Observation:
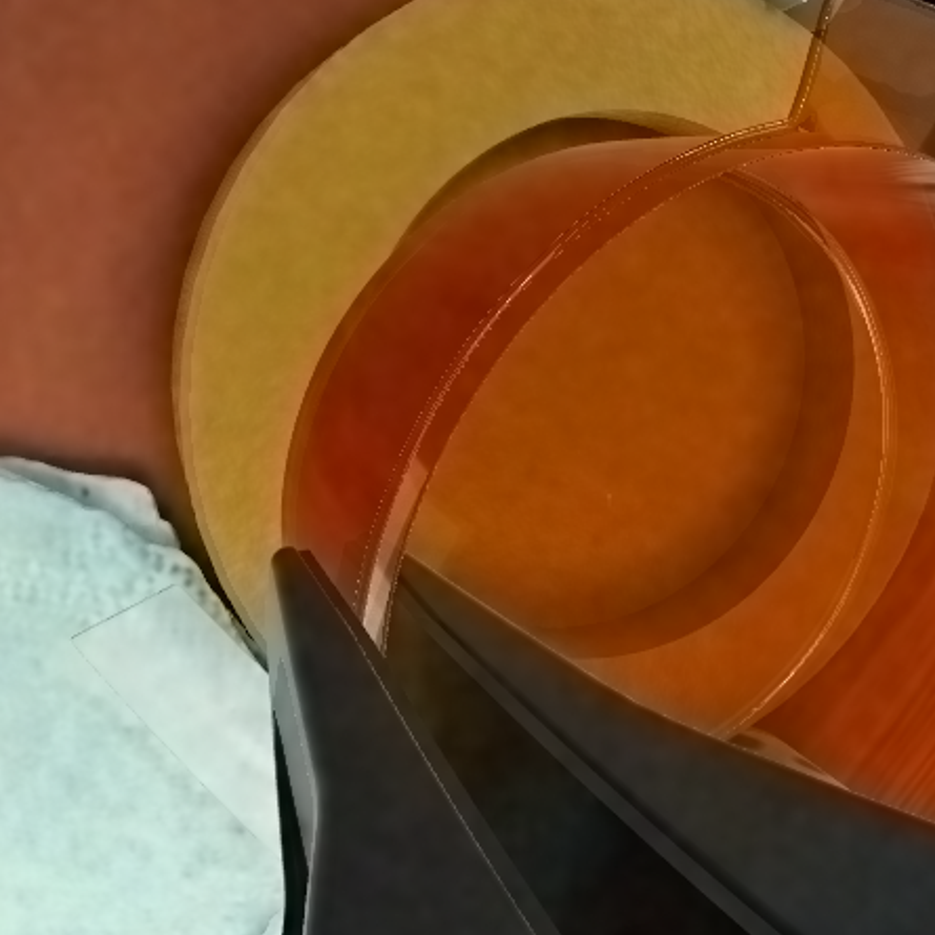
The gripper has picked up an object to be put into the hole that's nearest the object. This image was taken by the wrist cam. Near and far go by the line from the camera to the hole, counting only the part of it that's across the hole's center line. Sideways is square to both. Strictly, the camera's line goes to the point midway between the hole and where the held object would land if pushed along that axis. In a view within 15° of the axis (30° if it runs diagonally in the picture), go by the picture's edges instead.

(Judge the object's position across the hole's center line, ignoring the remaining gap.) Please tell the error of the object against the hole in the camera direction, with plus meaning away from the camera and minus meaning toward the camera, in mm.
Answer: -15 mm
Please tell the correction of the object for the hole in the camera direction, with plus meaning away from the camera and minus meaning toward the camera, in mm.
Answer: +15 mm
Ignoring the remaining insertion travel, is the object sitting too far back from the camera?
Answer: No.
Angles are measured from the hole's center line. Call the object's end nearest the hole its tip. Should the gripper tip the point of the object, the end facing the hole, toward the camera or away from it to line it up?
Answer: Away from it
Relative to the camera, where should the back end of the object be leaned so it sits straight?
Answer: Toward the camera
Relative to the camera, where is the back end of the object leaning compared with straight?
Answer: Away from the camera
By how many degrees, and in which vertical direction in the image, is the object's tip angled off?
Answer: 2° up
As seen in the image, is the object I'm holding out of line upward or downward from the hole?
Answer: downward
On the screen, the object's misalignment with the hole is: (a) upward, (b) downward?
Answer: (b) downward
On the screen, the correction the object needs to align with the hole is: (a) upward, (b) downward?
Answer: (a) upward
